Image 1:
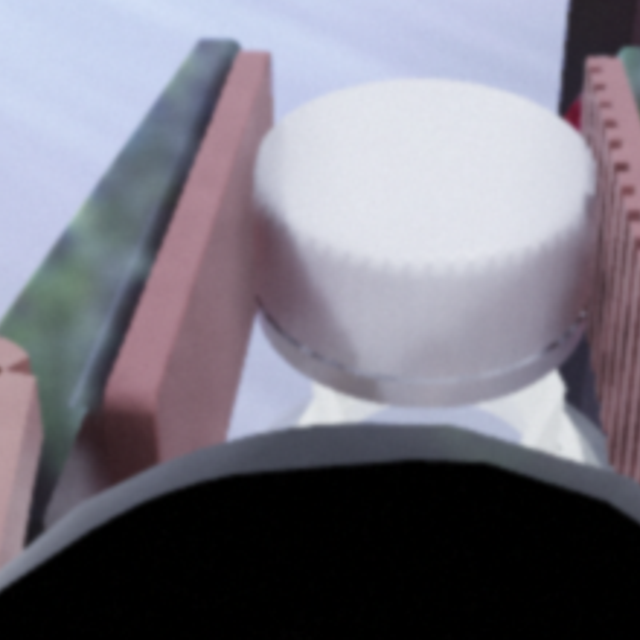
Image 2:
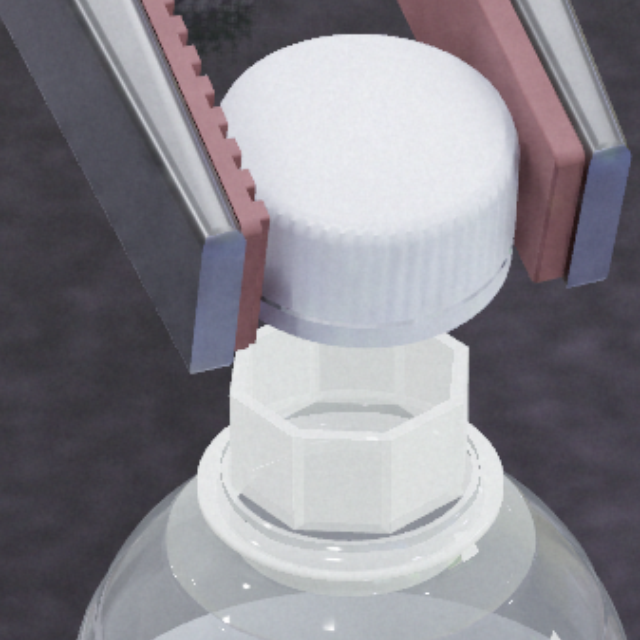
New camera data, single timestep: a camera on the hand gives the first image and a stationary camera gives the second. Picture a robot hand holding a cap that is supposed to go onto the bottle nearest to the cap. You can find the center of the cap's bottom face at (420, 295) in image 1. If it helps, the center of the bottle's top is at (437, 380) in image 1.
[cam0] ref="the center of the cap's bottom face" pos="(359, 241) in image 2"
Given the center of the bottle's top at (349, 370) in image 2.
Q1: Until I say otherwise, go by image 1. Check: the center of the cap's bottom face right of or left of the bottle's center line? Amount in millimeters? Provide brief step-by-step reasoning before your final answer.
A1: Bottom at (420, 295), bottle at (437, 380)
Gap along the axis ≈ 14.2 mm
Pushed straight on, it lands at (419, 392)
Its miss has a component of 17.4 px left
Scale that way ≈ 10.1 px/mm
Offset = 17.4 / 10.1 = 1.7 mm
So: Left, 1.7 mm

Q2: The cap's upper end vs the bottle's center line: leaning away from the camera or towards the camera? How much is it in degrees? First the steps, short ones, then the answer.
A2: If it were straight, the cap would be seen about 42° from end-on
It's seen about 52° from end-on
Its upper end leans 52 - 42 = 10° away from the camera, so its bottom points towards the camera
So: Away, 10 degrees

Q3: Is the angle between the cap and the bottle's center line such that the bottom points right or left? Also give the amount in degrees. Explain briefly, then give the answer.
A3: Bottom at (420, 295)
10 mm back along its center line: (422, 205)
If it were straight, that would be at (420, 217)
The difference has a component of 1.9 px right
At about 11.52 px/mm, that's 1.9 / 11.52 = 0.2 mm
Its upper end leans asin(0.2 / 10) = 1° that way, so its bottom points left
So: Left, 1 degree

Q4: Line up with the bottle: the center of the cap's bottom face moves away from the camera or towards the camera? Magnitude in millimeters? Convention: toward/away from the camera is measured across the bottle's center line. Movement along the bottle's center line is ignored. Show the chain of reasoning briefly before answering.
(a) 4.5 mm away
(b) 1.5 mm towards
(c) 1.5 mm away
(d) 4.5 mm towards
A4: Image 1: bottom at (420, 295), bottle at (437, 380)
Image 2: bottom at (359, 241), bottle at (349, 370)
Let g be the gap along the axis, d the offset away from image 1's camera, and s the offset to the right in image 1
s ≈ -1.7 mm
In image 1 it looks 7.7 mm out along the axis: 0.63 g + 0.78 d + 0.01 s = 7.7
In image 2 it looks 12.8 mm out along the axis: 0.82 g - 0.54 d - 0.21 s = 12.8
Solving: g = 14.2 mm, d = -1.5 mm
So: c
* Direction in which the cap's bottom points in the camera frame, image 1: [0.02, 0.83, 0.56]
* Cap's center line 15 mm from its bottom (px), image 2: (366, 128)
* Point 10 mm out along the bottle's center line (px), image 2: (348, 288)
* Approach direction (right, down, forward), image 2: [0.02, 0.81, 0.58]
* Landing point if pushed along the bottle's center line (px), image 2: (359, 358)

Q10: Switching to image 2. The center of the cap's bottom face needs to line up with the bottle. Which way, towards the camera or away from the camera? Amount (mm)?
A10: Towards, 2.1 mm

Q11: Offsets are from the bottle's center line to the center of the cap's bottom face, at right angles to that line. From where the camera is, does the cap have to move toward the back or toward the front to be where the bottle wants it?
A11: front
